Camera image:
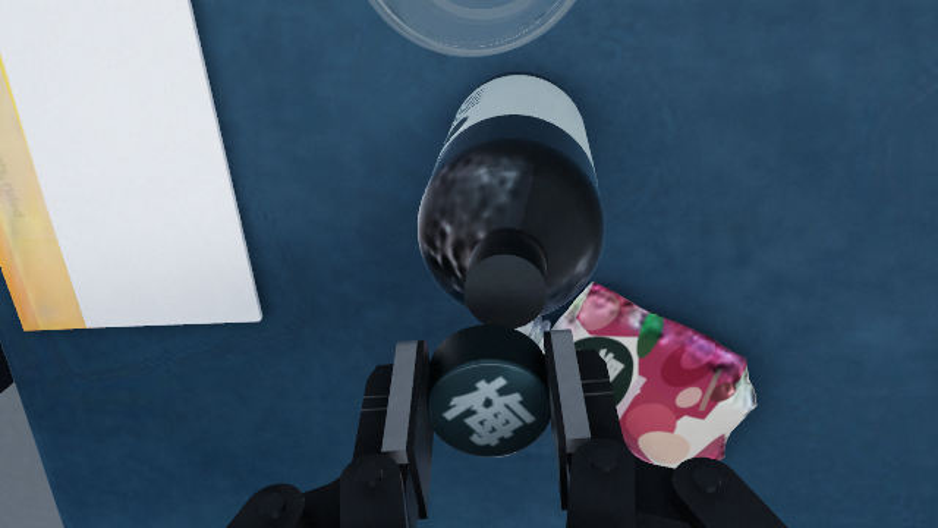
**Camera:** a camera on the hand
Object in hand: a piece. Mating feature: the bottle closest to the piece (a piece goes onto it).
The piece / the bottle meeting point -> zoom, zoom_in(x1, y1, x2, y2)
zoom_in(360, 190, 640, 470)
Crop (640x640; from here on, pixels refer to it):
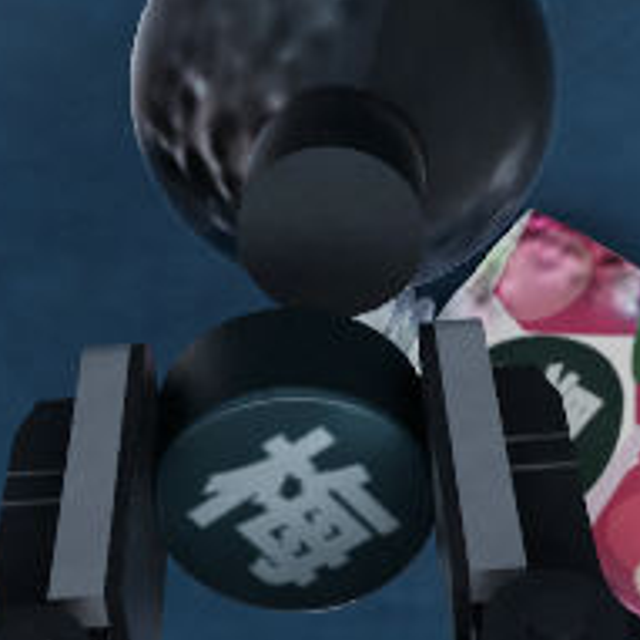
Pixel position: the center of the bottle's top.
[330, 234]
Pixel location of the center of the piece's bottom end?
[292, 417]
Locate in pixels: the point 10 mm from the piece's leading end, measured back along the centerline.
[293, 477]
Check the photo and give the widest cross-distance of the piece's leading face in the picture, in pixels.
272
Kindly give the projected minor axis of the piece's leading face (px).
216
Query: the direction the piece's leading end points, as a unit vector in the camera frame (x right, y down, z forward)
[0.01, -0.50, 0.86]
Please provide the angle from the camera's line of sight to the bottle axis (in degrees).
26
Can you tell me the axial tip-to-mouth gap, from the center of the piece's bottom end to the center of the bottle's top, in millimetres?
35.1
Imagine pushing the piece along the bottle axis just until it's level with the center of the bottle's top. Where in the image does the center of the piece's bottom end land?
[308, 273]
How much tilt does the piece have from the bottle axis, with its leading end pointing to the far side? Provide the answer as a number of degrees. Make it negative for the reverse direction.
-6
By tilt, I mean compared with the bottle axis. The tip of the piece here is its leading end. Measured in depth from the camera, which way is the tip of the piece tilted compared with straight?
Toward the camera
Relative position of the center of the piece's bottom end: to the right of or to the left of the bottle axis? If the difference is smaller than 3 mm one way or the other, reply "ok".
ok
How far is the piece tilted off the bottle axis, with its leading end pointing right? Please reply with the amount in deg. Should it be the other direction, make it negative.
-5
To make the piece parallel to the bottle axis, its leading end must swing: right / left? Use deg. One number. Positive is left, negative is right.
-5
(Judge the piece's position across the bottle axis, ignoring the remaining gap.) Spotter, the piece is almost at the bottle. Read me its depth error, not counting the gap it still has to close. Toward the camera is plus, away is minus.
-5.7 mm
